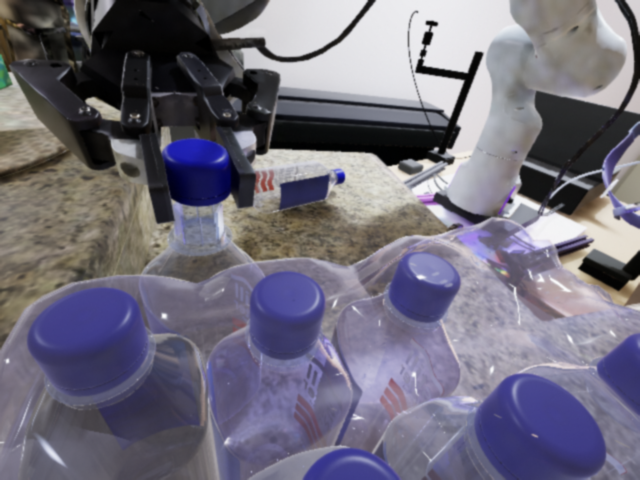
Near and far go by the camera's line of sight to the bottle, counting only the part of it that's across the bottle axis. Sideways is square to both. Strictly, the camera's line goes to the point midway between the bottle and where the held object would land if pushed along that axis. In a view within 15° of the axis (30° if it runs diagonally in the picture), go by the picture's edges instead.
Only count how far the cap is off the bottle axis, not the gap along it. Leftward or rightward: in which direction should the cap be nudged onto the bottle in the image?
Leftward
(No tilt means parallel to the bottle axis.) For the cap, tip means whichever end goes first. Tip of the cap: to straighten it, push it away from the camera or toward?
Toward
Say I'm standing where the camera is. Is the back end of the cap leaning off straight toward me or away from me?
Toward
